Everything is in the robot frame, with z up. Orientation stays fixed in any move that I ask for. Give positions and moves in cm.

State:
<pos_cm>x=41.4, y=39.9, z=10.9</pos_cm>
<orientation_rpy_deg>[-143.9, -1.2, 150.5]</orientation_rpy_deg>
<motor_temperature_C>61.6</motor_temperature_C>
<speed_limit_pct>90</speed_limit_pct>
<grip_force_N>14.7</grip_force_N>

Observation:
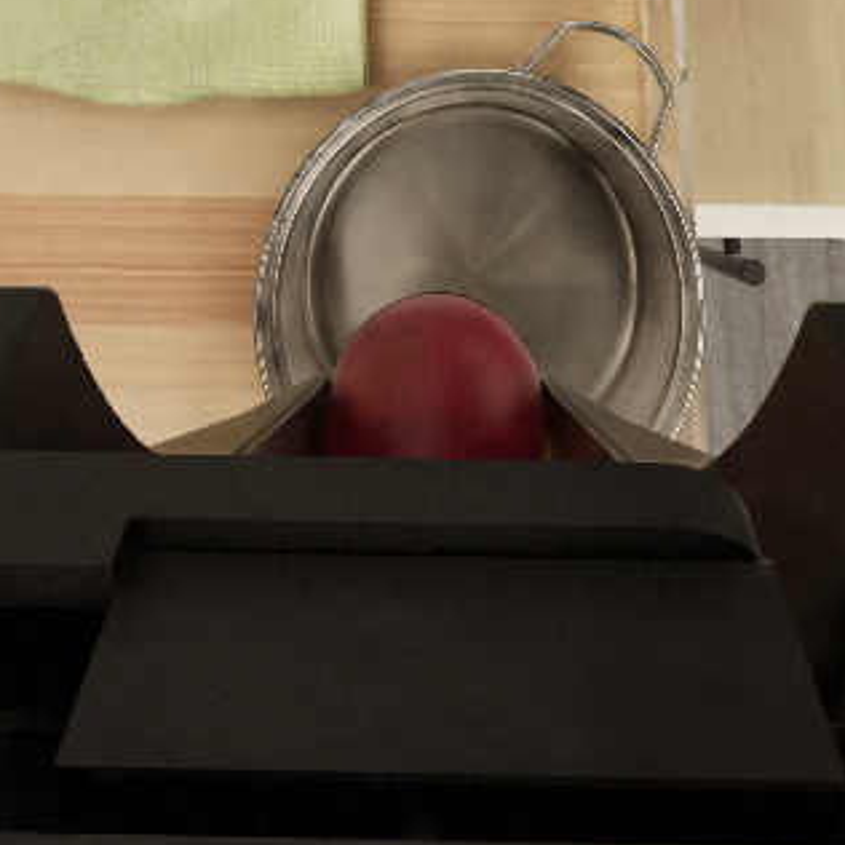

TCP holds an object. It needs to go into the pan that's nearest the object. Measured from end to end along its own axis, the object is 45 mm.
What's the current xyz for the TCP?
x=41.4, y=39.9, z=10.9
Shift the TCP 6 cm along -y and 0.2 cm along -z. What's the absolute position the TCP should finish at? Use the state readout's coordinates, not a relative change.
x=41.4, y=33.9, z=10.7
